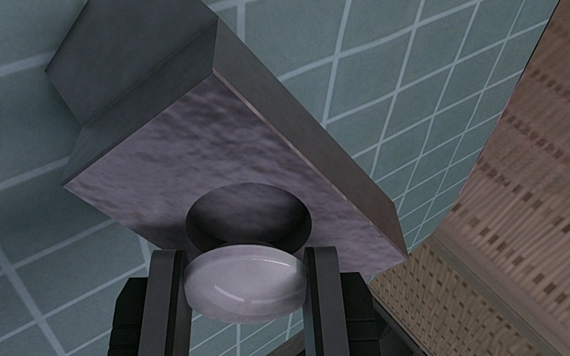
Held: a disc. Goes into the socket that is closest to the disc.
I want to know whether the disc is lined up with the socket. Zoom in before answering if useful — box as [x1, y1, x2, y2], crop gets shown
[160, 150, 360, 350]
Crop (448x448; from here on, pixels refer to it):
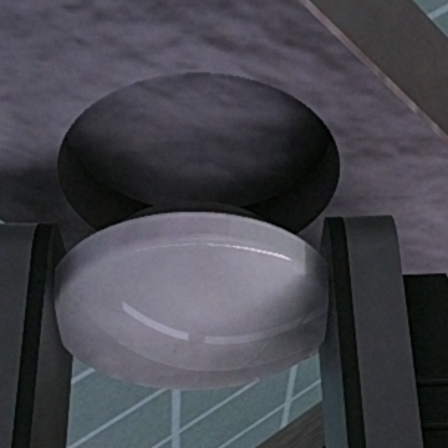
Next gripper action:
Tilt the disc's tail end 3° toward the viewer, pivoting on its leading end. Shift the disc 5.8 mm toward the viewer. Then push it straight in.
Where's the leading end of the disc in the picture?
(194, 254)
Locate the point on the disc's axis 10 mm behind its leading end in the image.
(193, 338)
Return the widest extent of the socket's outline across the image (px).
282 px
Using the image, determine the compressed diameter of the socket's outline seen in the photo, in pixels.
186 px
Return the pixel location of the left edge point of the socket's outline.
(57, 172)
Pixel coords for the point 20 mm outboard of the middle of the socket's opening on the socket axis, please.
(197, 334)
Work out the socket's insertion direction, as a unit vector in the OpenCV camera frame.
[-0.04, -0.69, 0.73]
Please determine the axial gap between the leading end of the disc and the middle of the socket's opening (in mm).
6.3 mm
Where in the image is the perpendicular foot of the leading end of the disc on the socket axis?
(199, 220)
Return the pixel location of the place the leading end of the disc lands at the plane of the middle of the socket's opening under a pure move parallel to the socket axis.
(195, 208)
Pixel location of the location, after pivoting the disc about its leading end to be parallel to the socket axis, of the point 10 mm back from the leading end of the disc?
(192, 335)
